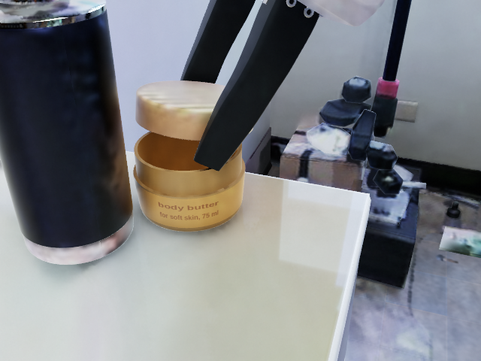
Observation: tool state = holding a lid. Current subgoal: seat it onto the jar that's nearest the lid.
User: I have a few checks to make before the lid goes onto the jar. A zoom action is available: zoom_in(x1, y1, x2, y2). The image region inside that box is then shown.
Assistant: zoom_in(60, 70, 270, 280)
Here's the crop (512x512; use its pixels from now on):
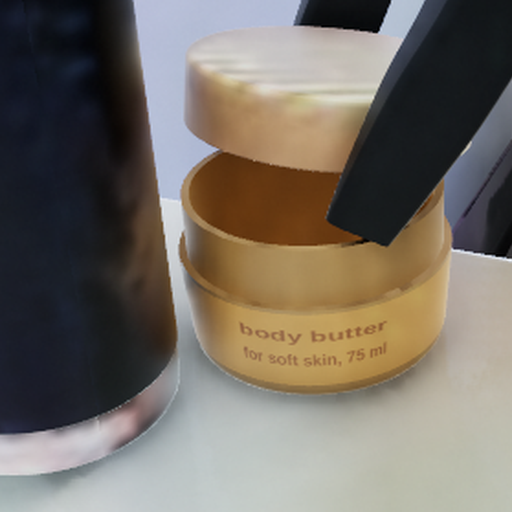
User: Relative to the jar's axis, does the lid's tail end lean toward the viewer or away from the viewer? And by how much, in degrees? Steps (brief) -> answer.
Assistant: Lower end at (329, 126)
10 mm back along its center line: (332, 87)
If it were straight, that would be at (327, 89)
The difference has a component of 2.2 px away from the viewer
At about 1.6 px/mm, that's 2.2 / 1.6 = 1.4 mm
Its tail end leans asin(1.4 / 10) = 8° that way, so its lower end points toward the viewer
Answer: 8 deg away
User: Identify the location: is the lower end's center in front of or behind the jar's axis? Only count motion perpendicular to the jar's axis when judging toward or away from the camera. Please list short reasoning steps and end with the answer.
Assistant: Lower end at (329, 126), jar at (313, 183)
Gap along the axis ≈ 10.5 mm
Pushed straight on, it lands at (331, 163)
Its miss has a component of 19.2 px away from the viewer
Scale that way ≈ 1.8 px/mm
Offset = 19.2 / 1.8 = 10.7 mm
Answer: behind
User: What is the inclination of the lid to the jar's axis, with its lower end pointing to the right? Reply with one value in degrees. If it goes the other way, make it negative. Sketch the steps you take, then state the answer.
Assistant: Lower end at (329, 126)
10 mm back along its center line: (332, 87)
If it were straight, that would be at (327, 89)
The difference has a component of 4.8 px to the right
At about 4.03 px/mm, that's 4.8 / 4.03 = 1.2 mm
Its tail end leans asin(1.2 / 10) = 7° that way, so its lower end points to the left
Answer: -7
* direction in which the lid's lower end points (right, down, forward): [-0.11, 0.92, 0.39]
